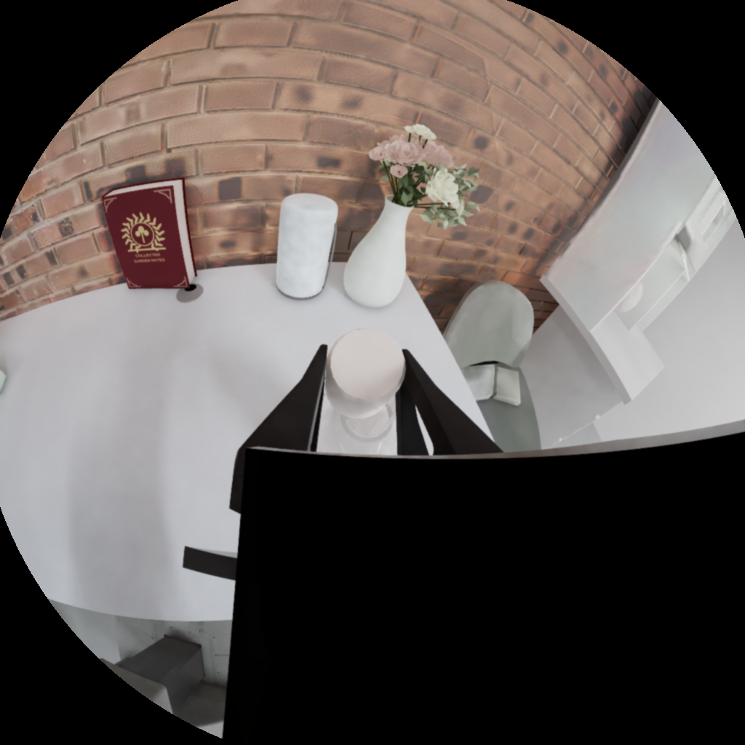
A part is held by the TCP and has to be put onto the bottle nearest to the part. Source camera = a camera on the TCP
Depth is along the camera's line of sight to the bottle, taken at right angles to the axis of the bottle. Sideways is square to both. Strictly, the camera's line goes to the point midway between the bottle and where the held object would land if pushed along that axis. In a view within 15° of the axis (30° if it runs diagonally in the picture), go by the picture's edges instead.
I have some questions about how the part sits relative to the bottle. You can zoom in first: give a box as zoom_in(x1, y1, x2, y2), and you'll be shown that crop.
zoom_in(250, 290, 440, 480)
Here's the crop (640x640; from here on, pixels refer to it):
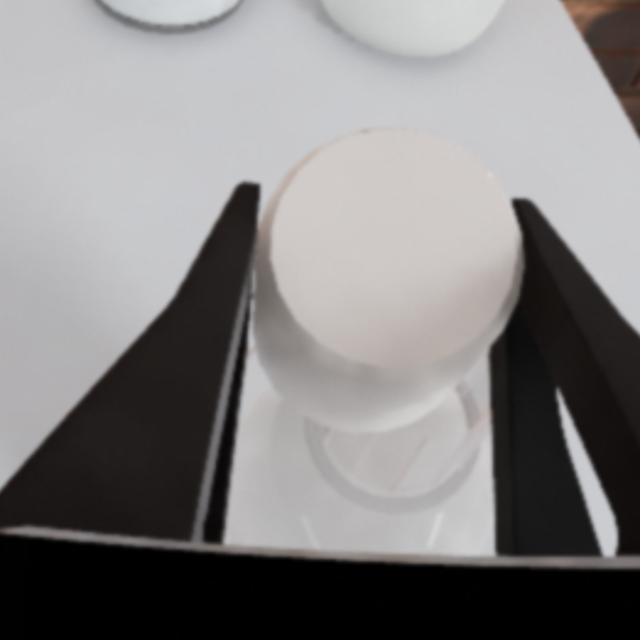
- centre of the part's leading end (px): (366, 316)
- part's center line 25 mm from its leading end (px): (390, 256)
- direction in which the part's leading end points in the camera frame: [-0.17, 0.35, 0.92]
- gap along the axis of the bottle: 16.2 mm
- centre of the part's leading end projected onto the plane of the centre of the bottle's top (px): (346, 364)
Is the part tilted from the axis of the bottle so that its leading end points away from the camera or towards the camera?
away
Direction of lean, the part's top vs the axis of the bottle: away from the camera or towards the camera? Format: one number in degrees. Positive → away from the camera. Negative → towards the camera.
-14
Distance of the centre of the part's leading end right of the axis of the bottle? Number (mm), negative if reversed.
-12.9
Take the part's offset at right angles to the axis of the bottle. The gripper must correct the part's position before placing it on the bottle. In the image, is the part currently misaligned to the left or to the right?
To the left
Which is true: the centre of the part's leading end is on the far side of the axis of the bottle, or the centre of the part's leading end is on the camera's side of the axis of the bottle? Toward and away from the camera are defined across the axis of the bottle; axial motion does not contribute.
camera's side
